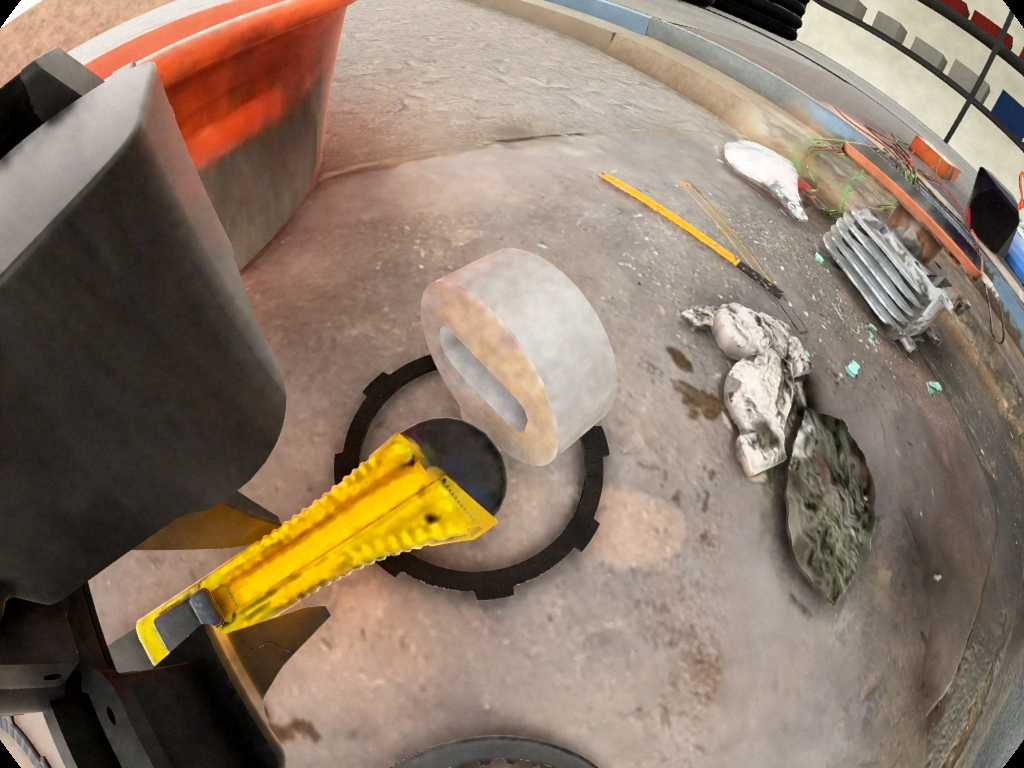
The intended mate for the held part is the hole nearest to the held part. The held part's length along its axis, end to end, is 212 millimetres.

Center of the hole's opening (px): [480, 379]
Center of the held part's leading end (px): [494, 445]
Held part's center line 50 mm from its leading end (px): [372, 526]
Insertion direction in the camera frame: [0.74, -0.52, 0.42]
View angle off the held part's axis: 77°
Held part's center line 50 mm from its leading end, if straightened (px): [375, 532]
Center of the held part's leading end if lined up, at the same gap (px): [469, 387]
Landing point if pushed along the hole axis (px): [504, 438]

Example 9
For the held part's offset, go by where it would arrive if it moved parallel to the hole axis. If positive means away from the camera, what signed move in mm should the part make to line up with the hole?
-13.7 mm

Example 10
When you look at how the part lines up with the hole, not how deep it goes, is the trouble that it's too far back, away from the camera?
Yes

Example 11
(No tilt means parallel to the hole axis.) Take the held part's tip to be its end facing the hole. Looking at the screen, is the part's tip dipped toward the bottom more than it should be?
Yes

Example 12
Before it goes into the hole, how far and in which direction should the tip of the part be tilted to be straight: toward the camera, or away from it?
5° away from the camera

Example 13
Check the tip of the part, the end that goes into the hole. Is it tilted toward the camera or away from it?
Toward the camera
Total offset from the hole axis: 24.5 mm
